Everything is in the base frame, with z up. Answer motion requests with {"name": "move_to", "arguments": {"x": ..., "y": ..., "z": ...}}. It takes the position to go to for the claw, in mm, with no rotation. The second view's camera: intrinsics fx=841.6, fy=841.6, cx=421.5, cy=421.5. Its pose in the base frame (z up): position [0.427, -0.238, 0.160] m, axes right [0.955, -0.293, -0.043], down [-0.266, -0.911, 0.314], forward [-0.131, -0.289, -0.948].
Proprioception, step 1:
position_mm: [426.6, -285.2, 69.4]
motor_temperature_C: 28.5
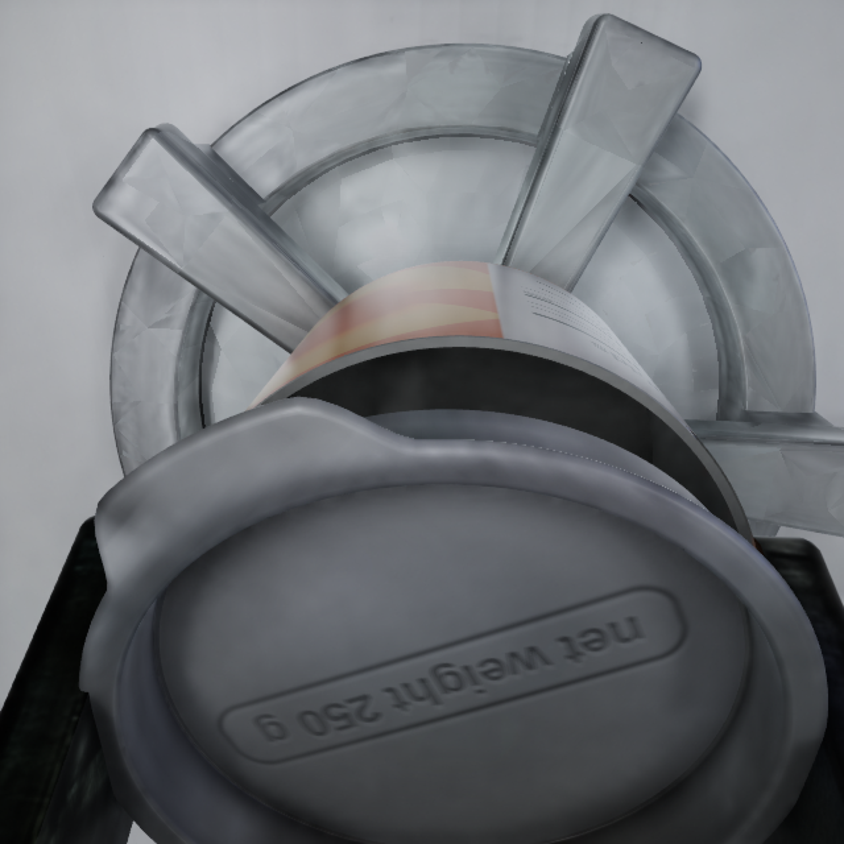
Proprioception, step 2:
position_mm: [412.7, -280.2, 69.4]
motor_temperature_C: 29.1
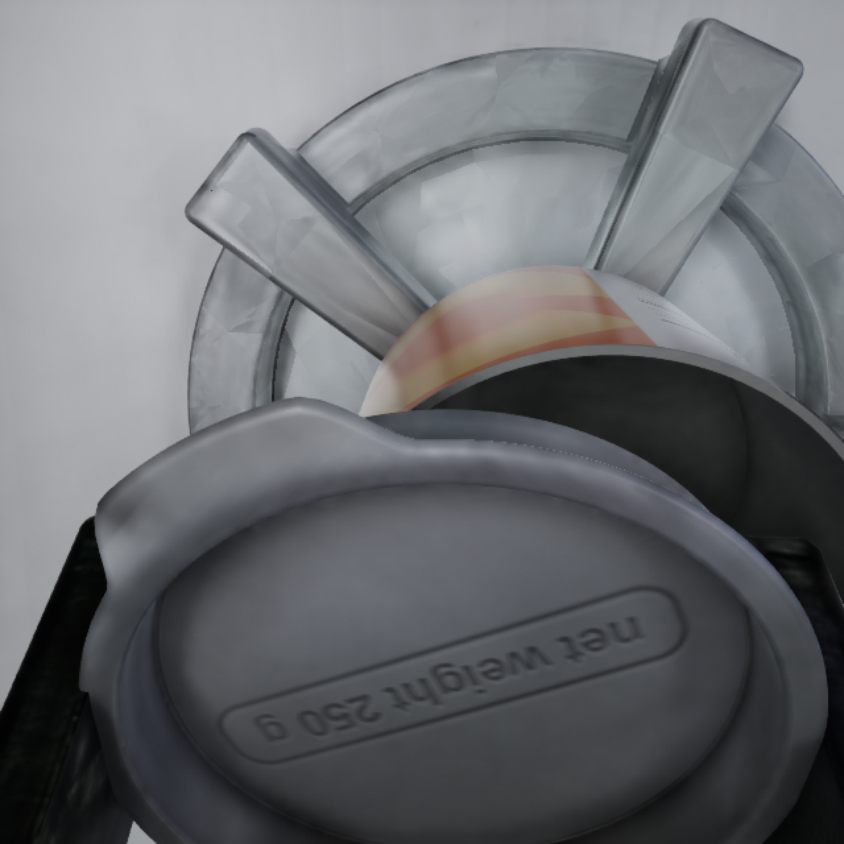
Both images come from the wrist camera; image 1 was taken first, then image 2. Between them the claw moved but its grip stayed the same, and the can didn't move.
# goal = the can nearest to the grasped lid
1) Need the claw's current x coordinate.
412.7

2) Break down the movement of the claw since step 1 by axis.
[-13.9, 5.0, 0.0]
